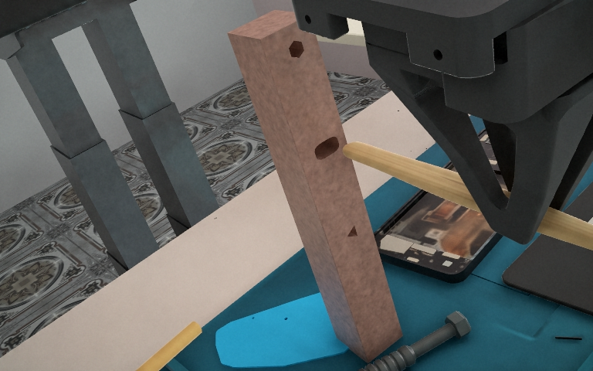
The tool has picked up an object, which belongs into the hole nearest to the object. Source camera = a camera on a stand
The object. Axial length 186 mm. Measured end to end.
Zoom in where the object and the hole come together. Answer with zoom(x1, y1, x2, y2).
zoom(270, 80, 390, 200)
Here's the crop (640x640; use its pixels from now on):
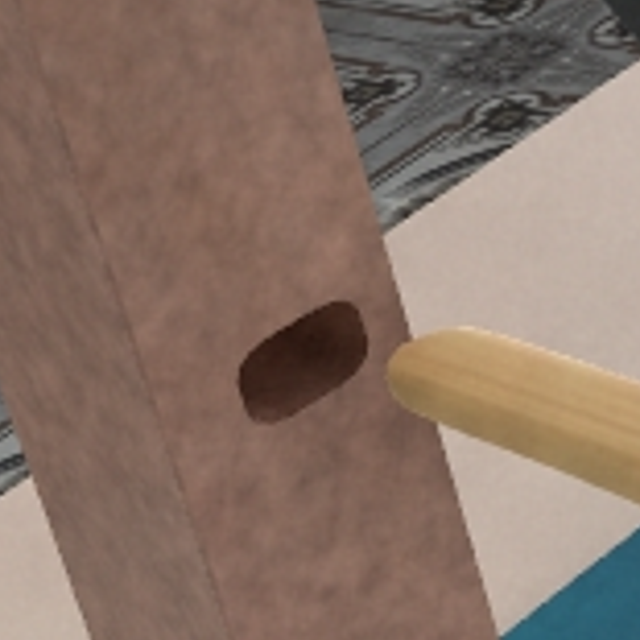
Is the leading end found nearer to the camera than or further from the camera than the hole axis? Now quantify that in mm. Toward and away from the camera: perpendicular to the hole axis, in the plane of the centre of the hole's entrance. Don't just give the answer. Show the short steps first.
Leading end at [407, 355], hole at [303, 362]
Gap along the axis ≈ 6.7 mm
Pushed straight in, it lands at [360, 338]
Its miss has a component of 44.8 px further from the camera
Scale that way ≈ 9.12 px/mm
Offset = 44.8 / 9.12 = 4.9 mm
So: 4.9 mm further
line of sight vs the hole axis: 39°
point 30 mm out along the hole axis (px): [526, 450]
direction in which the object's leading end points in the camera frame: [-0.56, -0.27, 0.78]
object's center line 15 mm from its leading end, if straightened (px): [520, 397]
